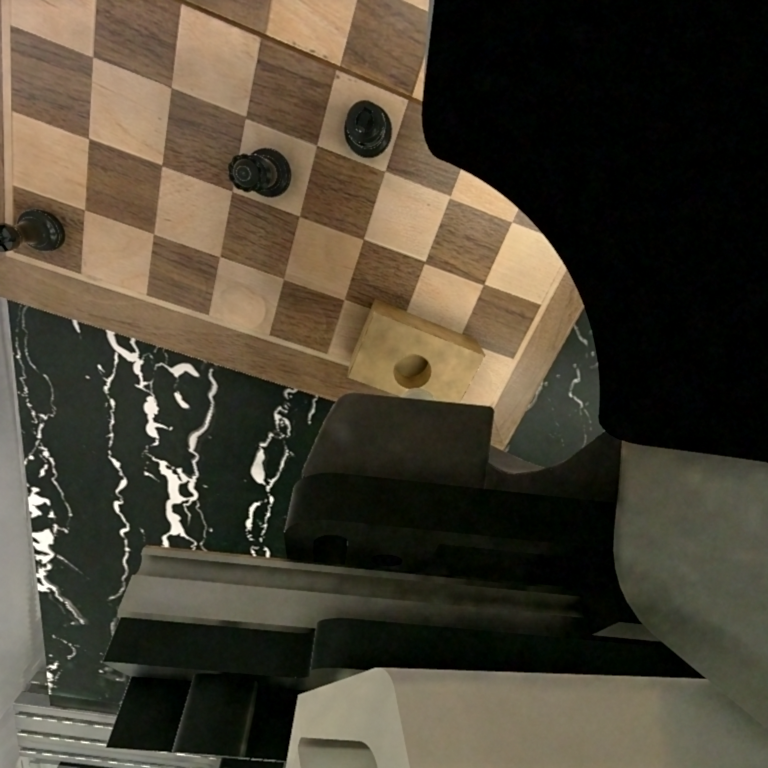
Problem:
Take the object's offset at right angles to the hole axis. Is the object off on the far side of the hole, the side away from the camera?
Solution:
Yes

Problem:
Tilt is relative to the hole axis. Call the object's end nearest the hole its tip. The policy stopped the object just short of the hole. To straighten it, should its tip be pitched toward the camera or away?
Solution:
Its tip should be pitched toward the camera.

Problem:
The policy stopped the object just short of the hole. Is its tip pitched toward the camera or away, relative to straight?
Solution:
Its tip is pitched away from the camera.

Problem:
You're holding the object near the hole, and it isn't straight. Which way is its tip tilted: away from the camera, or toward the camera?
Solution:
away
